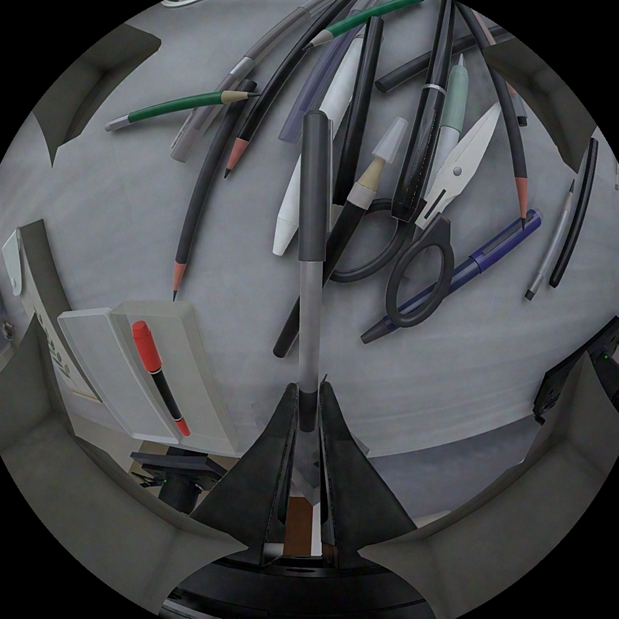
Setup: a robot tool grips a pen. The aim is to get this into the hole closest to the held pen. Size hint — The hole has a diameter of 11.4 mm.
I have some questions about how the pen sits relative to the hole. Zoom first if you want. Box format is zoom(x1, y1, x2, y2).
zoom(230, 370, 350, 490)
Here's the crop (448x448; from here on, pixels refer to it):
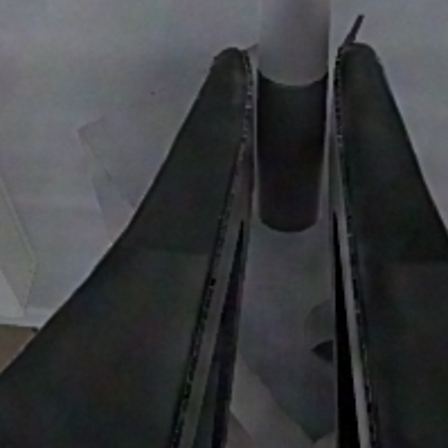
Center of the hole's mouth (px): [342, 330]
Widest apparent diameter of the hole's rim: 78 px
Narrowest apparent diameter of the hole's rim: 66 px
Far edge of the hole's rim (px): [343, 296]
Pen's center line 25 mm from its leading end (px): [293, 57]
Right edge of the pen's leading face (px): [321, 213]
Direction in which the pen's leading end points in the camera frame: [-0.02, 0.97, 0.25]
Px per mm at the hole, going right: 7.0
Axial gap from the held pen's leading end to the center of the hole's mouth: 2.07 cm
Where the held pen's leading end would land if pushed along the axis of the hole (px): [290, 282]

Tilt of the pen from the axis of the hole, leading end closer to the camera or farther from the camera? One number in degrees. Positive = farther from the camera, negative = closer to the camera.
-15

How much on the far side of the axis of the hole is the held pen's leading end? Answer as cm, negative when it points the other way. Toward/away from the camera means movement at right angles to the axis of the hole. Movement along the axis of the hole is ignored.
0.79
